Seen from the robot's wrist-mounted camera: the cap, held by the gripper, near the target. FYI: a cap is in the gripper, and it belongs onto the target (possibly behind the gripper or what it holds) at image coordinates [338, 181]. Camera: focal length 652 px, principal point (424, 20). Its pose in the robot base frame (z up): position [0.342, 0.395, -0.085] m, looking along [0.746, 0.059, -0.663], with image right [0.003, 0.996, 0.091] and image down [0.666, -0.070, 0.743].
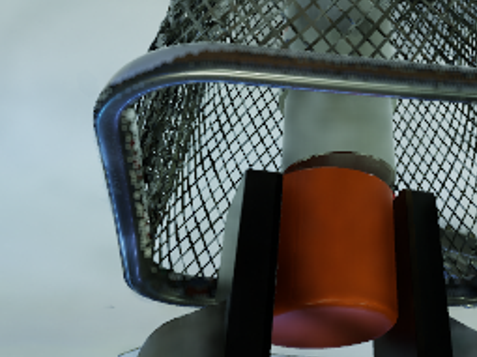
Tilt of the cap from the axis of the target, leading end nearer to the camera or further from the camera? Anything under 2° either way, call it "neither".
neither
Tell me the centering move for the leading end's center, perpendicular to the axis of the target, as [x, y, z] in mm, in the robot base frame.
[-1.6, 2.7, 0.0]
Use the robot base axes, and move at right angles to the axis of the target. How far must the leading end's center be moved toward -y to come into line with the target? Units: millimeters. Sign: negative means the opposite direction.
-3
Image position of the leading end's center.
(326, 199)
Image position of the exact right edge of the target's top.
(396, 179)
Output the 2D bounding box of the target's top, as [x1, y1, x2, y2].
[281, 151, 396, 207]
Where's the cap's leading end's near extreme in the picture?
(326, 166)
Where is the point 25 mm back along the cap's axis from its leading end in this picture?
(323, 327)
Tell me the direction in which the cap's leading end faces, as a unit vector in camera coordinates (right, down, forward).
[-0.08, -0.74, 0.66]
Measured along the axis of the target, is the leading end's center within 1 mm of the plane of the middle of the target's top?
no
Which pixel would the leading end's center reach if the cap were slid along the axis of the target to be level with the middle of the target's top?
(326, 186)
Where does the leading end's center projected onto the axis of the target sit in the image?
(338, 194)
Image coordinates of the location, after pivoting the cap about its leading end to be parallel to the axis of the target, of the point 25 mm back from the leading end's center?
(325, 327)
